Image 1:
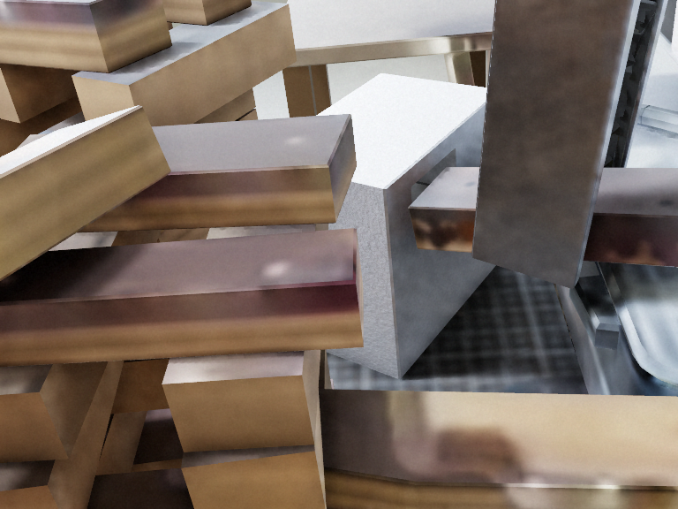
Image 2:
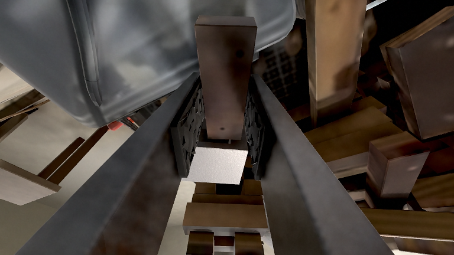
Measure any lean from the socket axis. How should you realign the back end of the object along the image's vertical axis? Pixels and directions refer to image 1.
Tilt it down
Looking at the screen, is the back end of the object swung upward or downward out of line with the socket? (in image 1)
upward
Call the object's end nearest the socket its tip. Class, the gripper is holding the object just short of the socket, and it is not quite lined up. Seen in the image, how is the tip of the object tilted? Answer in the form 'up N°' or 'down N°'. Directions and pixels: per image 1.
down 10°
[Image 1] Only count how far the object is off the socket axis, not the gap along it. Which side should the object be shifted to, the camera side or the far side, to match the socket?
The far side, 6 mm.
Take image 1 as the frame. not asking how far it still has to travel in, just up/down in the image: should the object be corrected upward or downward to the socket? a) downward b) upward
b
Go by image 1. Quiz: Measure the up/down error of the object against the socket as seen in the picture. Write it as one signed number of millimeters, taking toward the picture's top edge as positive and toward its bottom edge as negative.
-5 mm
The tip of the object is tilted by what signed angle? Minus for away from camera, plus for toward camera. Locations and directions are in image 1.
-2°
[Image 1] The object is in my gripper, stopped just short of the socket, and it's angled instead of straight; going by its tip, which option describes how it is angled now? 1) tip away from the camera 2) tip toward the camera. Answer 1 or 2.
1
